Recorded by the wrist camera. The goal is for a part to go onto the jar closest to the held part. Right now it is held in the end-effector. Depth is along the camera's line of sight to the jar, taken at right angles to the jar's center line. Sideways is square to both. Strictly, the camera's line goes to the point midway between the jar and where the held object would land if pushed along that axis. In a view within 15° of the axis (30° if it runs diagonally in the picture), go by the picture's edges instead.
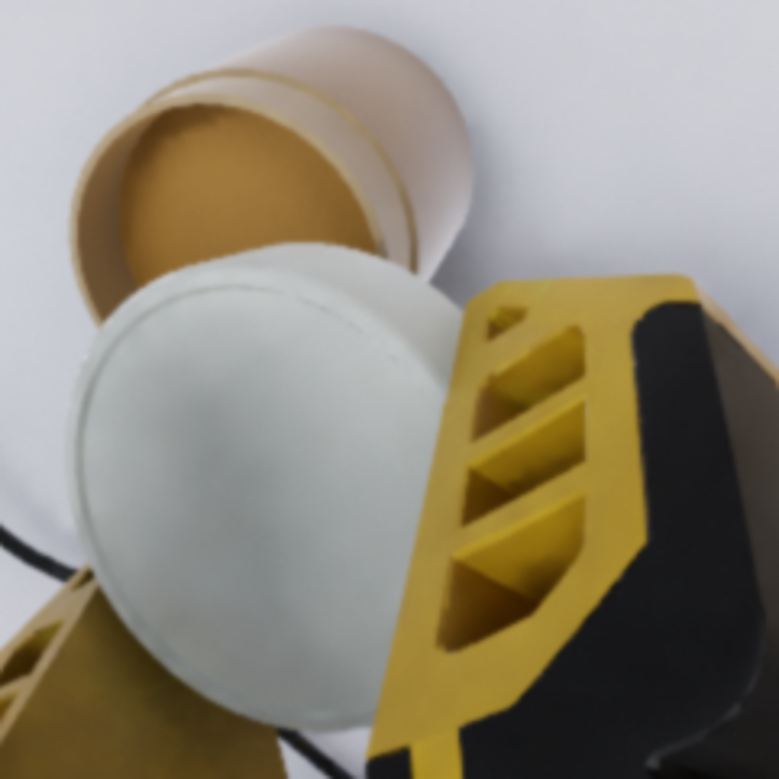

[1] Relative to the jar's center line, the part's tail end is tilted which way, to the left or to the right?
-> left
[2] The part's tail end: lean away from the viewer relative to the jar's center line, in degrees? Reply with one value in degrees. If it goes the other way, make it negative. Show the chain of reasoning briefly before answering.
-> Leading end at (320, 472)
10 mm back along its center line: (278, 500)
If it were straight, that would be at (291, 518)
The difference has a component of 3.9 px toward the viewer
At about 6.98 px/mm, that's 3.9 / 6.98 = 0.6 mm
Its tail end leans asin(0.6 / 10) = 3° that way, so its leading end points away from the viewer
Final answer: -3
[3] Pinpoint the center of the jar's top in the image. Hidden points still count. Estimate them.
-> (219, 266)
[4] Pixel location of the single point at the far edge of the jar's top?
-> (137, 376)
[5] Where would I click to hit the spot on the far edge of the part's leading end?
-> (199, 591)
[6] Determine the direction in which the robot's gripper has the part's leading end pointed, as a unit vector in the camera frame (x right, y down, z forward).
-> [0.46, -0.15, 0.88]
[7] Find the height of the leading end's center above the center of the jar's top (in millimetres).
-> 23.5
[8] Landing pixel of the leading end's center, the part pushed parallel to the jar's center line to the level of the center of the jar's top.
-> (374, 382)
